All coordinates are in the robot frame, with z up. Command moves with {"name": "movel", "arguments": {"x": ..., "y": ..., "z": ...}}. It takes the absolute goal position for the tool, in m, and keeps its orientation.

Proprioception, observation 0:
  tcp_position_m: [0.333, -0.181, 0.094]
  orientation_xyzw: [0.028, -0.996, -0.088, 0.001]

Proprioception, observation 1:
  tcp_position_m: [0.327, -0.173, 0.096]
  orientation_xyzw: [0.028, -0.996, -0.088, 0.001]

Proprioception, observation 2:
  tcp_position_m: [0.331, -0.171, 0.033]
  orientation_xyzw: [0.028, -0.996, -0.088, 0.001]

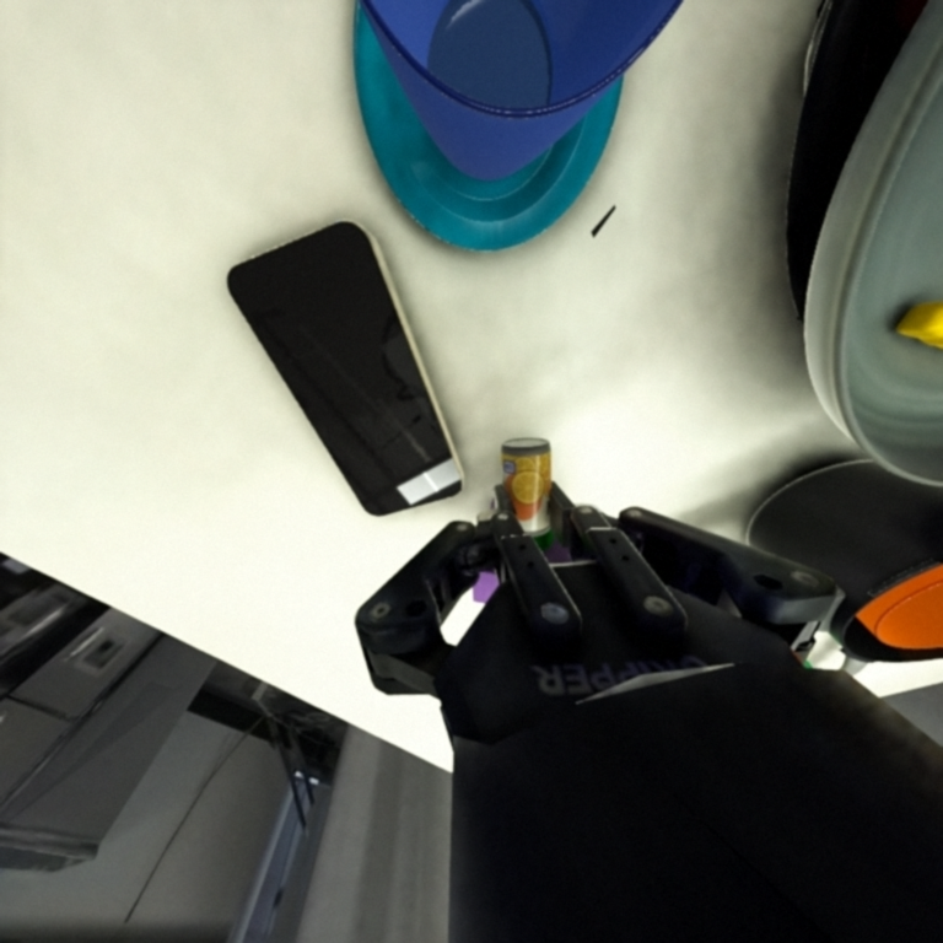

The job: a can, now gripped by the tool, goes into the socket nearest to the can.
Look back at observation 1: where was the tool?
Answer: [0.327, -0.173, 0.096]
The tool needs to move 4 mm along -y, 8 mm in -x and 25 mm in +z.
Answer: {"name": "movel", "arguments": {"x": 0.323, "y": -0.175, "z": 0.058}}
